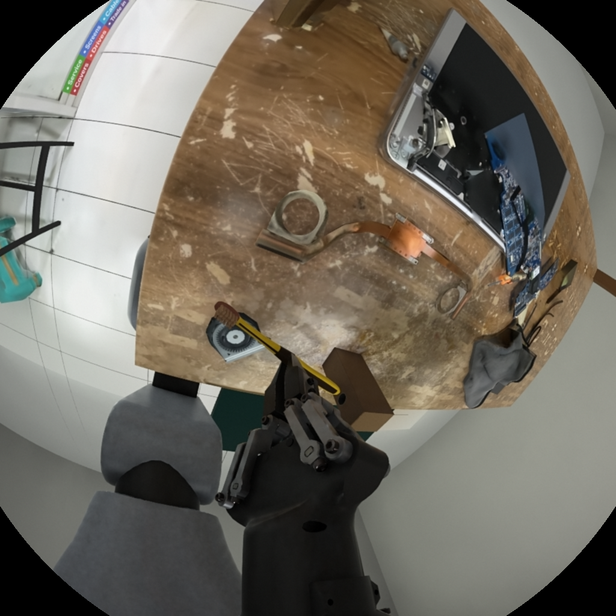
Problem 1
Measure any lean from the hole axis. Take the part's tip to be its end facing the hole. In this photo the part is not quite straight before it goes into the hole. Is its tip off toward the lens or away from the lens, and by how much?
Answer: Away from the lens, 11°

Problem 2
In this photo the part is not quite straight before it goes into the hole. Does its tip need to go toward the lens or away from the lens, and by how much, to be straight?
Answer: Toward the lens, 11°

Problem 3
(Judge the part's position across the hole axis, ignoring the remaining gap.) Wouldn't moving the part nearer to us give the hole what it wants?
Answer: No

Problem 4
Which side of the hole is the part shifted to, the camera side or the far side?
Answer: The camera side, 8.5 mm.

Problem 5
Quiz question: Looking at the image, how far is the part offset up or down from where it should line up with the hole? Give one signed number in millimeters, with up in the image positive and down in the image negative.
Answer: +5.8 mm

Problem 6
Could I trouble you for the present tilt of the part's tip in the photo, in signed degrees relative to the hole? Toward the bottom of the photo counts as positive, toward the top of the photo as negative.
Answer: +17°
